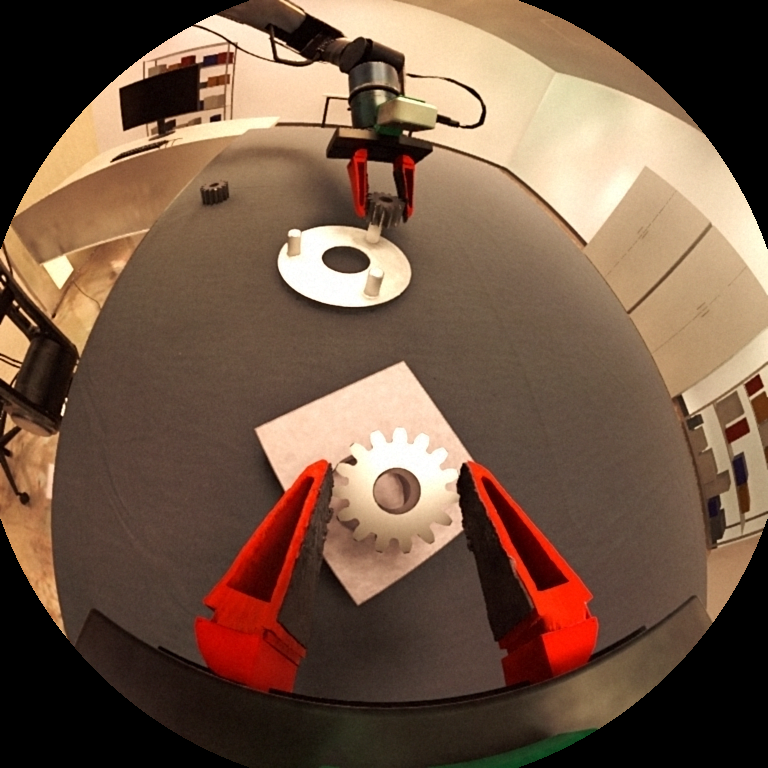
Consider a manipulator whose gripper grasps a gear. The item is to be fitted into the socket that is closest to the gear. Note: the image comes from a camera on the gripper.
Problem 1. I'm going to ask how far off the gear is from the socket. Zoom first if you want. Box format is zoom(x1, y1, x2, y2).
zoom(290, 410, 480, 600)
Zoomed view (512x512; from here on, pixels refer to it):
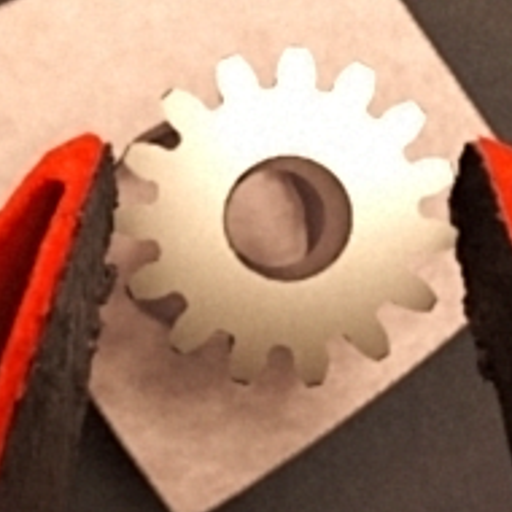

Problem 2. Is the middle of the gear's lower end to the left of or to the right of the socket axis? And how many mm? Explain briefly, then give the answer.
Leading end at (275, 217), socket at (217, 222)
Gap along the axis ≈ 32.4 mm
Pushed straight in, it lands at (232, 237)
Its miss has a component of 14.9 px to the right
Scale that way ≈ 5.13 px/mm
Offset = 14.9 / 5.13 = 2.9 mm
Answer: 2.9 mm right

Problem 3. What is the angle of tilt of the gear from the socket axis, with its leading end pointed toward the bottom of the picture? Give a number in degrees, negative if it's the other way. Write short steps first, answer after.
Leading end at (275, 217)
20 mm back along its center line: (285, 217)
If it were straight, that would be at (316, 198)
The difference has a component of 19.0 px toward the bottom of the picture
At about 7.67 px/mm, that's 19.0 / 7.67 = 2.5 mm
Its tail end leans asin(2.5 / 20) = 7° that way, so its leading end points toward the top of the picture
Answer: -7

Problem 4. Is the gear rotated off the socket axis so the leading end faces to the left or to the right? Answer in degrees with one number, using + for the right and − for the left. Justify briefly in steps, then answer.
Leading end at (275, 217)
20 mm back along its center line: (285, 217)
If it were straight, that would be at (316, 198)
The difference has a component of 30.0 px to the left
At about 7.58 px/mm, that's 30.0 / 7.58 = 4.0 mm
Its tail end leans asin(4.0 / 20) = 12° that way, so its leading end points to the right
Answer: 12

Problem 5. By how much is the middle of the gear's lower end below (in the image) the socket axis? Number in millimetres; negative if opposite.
3.0
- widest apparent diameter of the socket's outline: 232 px
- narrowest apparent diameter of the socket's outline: 224 px
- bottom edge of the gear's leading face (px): (275, 353)
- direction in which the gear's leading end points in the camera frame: [-0.03, 0.37, 0.93]
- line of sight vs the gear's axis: 3°
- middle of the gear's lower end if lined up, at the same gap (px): (257, 198)
